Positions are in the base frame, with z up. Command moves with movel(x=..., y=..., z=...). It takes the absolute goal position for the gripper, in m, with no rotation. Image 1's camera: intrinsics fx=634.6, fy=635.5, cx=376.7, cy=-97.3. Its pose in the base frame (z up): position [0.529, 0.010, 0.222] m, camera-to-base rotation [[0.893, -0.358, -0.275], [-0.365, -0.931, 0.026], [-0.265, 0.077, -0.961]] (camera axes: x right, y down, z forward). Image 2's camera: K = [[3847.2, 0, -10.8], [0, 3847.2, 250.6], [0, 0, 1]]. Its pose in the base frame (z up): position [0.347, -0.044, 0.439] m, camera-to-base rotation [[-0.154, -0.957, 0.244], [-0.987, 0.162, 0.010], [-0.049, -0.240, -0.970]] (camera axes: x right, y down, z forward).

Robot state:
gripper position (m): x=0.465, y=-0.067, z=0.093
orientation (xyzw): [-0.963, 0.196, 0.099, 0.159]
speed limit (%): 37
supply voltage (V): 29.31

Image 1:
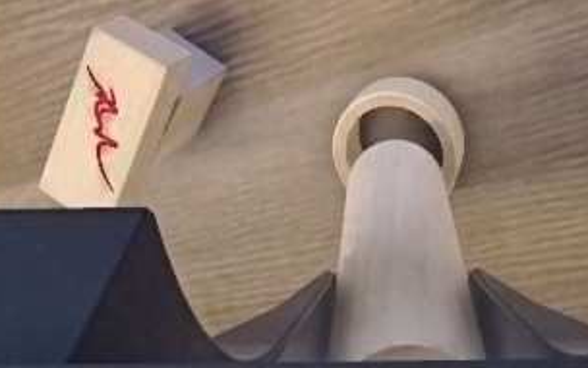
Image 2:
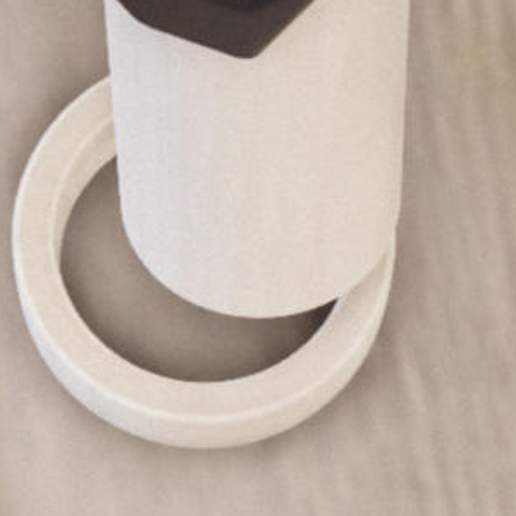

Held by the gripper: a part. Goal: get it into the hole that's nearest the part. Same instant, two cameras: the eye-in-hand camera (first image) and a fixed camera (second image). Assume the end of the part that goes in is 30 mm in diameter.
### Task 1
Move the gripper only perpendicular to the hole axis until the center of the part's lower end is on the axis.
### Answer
movel(x=0.464, y=-0.061, z=0.093)
